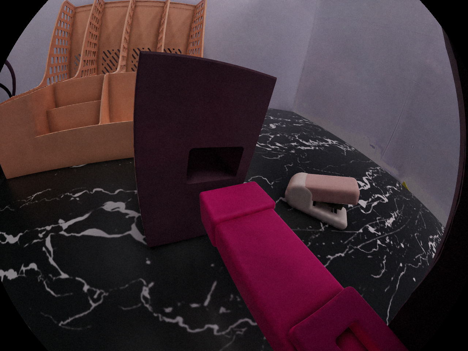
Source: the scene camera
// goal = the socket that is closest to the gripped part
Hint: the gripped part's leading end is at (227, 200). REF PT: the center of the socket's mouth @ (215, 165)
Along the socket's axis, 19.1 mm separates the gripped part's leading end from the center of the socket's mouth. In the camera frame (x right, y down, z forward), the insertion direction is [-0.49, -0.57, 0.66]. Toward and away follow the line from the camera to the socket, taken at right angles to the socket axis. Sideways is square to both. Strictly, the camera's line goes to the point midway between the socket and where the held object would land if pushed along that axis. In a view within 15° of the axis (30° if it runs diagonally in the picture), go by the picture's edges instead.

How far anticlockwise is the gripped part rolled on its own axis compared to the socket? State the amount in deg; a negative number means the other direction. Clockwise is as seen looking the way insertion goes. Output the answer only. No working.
9
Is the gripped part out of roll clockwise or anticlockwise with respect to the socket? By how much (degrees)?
9 deg anticlockwise
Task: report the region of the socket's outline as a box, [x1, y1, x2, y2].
[185, 146, 244, 184]
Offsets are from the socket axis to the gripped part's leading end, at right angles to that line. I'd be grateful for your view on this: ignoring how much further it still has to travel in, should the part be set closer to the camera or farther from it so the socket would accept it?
closer
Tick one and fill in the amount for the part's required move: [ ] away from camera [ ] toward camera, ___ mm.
Toward camera, 2.2 mm
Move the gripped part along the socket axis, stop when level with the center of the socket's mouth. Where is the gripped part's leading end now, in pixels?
(209, 173)
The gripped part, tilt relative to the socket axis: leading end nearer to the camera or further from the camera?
further
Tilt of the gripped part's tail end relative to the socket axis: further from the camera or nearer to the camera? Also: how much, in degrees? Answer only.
9 deg nearer
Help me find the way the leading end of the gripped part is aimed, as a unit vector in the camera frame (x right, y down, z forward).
[-0.41, -0.49, 0.77]
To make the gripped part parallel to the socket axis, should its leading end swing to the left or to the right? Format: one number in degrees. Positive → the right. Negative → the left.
-1
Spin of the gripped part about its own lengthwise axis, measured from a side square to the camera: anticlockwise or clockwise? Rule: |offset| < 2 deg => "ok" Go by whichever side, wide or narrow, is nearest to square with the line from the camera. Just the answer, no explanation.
clockwise
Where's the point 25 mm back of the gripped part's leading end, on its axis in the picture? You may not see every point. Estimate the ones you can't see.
(257, 245)
